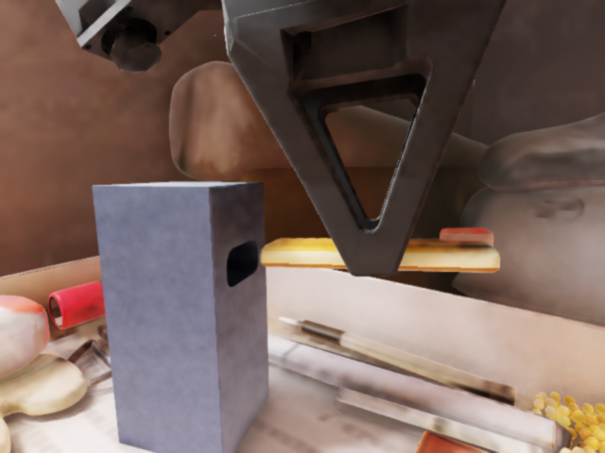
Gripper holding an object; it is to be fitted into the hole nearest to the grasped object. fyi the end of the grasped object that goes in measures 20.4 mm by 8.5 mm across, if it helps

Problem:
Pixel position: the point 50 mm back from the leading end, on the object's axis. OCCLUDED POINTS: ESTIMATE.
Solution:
[405, 252]

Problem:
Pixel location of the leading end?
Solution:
[267, 252]

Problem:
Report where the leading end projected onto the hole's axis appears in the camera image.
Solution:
[264, 263]

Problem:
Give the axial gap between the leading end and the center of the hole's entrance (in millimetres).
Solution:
8 mm

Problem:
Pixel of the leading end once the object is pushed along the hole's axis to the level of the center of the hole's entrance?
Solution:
[247, 250]

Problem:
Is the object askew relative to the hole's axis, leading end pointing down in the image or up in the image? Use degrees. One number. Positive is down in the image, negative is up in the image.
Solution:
3

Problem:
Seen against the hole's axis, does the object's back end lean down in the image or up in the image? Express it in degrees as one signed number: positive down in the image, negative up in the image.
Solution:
-3

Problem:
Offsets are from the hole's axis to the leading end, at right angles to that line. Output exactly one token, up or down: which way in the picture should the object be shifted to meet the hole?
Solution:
down

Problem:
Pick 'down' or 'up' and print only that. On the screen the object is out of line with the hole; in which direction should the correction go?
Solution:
down

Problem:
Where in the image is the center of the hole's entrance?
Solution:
[243, 261]

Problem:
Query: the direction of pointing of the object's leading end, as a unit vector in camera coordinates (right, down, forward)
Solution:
[-0.97, 0.01, 0.22]

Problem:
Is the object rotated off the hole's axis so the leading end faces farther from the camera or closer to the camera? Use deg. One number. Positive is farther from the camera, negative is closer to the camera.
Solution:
-3

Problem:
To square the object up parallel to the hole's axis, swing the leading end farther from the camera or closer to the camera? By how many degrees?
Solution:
Farther, 3 deg

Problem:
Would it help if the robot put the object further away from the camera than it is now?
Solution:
No

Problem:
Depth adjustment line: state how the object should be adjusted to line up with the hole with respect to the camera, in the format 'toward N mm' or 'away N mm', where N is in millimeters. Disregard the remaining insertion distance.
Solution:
toward 2 mm

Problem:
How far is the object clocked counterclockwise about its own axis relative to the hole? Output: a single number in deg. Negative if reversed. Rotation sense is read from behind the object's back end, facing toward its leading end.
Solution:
-2
